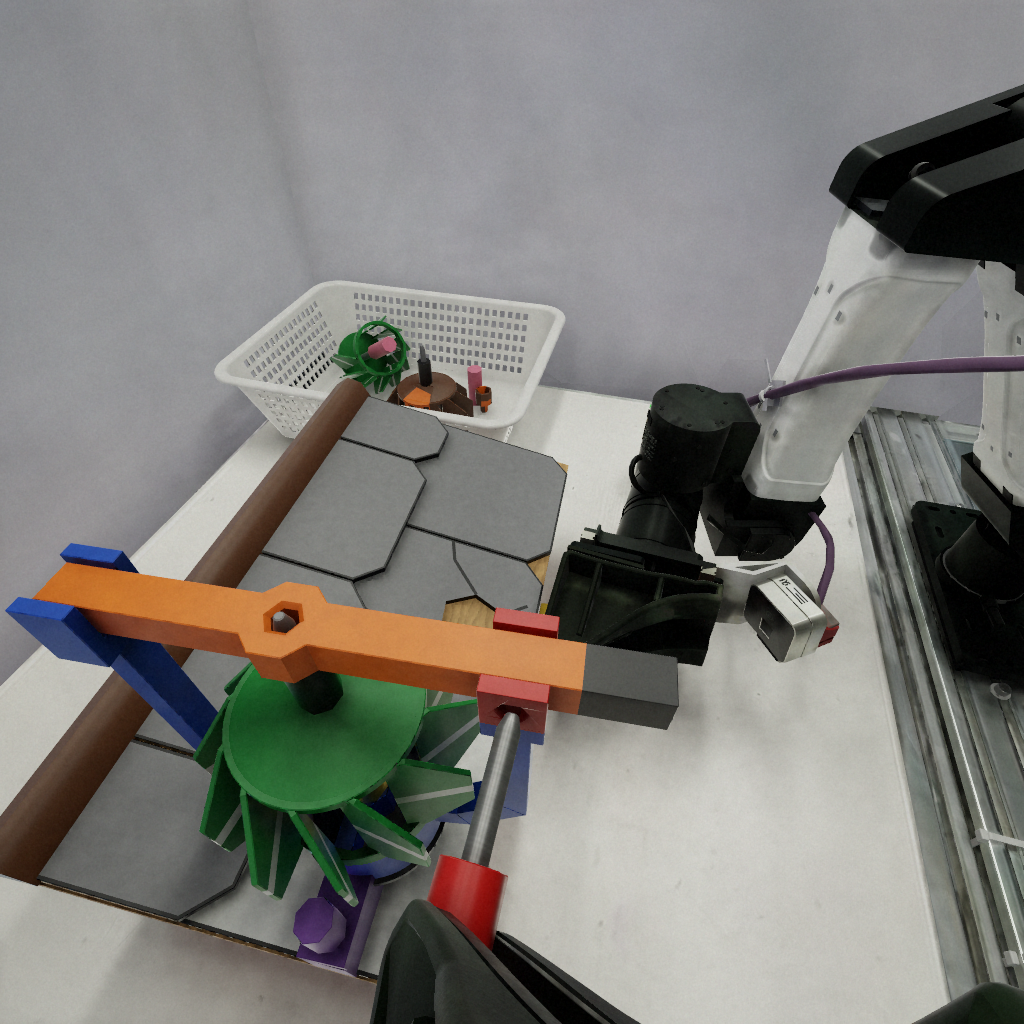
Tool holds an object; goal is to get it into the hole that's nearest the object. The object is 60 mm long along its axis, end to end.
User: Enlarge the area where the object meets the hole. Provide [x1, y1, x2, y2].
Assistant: [440, 630, 660, 850]
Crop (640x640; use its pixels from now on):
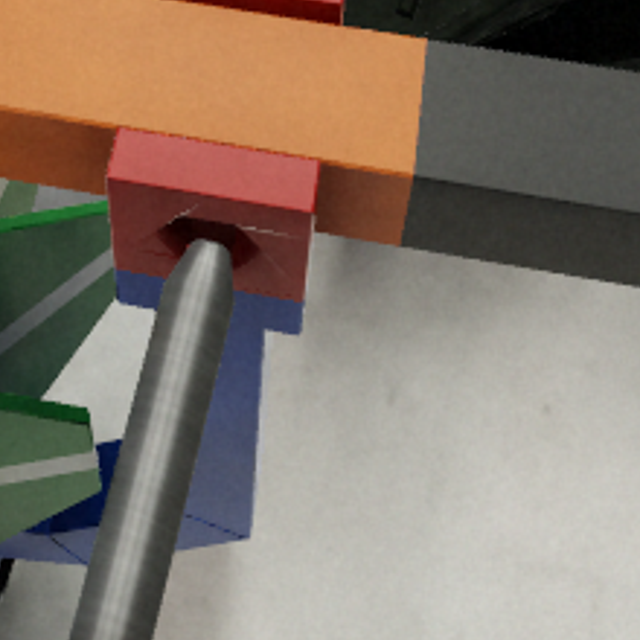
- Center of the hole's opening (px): [207, 242]
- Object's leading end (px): [211, 245]
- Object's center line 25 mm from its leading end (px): [126, 576]
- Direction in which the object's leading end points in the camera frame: [0.25, -0.78, 0.56]
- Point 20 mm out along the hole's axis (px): [163, 479]
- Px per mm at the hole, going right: 11.3
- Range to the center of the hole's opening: 15.3 cm
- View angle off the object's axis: 74.7 degrees
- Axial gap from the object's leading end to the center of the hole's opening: 3.7 mm
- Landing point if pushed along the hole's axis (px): [219, 204]
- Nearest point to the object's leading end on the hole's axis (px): [200, 282]
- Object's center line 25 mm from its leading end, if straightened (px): [150, 572]

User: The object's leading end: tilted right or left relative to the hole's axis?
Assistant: Right

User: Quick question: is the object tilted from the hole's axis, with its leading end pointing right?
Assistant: Yes

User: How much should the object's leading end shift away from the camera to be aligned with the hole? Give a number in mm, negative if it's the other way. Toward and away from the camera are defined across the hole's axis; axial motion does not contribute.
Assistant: 7.8

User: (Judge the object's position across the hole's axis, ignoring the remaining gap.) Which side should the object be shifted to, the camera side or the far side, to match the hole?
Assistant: The far side, 7.8 mm.

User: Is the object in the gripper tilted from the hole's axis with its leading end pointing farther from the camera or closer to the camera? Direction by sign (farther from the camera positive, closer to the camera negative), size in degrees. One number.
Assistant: -8.7

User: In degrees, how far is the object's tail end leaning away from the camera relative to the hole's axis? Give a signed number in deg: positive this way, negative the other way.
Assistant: 8.7
